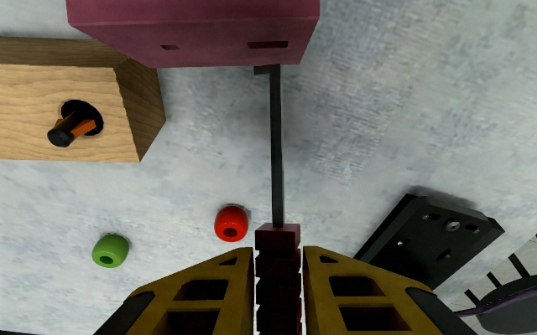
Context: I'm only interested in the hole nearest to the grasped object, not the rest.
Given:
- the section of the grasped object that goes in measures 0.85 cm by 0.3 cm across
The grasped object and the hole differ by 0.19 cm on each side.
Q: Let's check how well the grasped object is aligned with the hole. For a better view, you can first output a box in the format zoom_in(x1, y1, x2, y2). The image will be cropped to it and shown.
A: zoom_in(190, 10, 360, 180)
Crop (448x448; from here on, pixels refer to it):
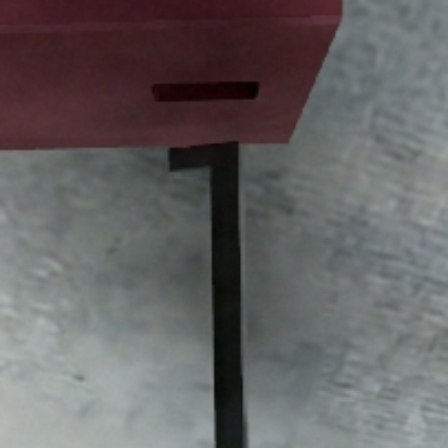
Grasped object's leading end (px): [205, 147]
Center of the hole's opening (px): [205, 92]
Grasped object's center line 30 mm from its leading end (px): [210, 401]
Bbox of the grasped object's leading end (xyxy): [167, 139, 243, 155]
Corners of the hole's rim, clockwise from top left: [150, 84], [260, 81], [256, 99], [155, 101]
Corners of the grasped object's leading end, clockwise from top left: [167, 147], [238, 139], [243, 148], [175, 155]
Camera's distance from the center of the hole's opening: 9.6 cm
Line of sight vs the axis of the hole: 73.8°
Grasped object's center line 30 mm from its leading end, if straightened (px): [211, 400]
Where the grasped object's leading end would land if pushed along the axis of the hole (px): [204, 92]
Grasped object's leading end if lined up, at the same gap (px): [206, 147]

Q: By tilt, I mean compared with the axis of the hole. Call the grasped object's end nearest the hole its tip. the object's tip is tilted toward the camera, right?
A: no

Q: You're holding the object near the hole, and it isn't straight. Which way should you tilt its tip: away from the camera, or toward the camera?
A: toward

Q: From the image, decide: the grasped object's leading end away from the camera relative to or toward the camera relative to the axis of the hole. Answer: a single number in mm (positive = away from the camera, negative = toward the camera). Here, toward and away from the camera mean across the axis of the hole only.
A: 0.1

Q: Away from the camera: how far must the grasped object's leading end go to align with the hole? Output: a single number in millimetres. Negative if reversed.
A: -0.1

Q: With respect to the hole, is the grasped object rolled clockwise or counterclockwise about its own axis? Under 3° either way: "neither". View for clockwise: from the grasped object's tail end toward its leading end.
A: Counterclockwise

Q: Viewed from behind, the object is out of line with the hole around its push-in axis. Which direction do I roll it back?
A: Clockwise

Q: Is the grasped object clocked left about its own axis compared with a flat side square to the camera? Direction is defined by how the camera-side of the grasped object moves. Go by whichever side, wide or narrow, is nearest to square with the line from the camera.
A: Yes
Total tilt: 6.9°
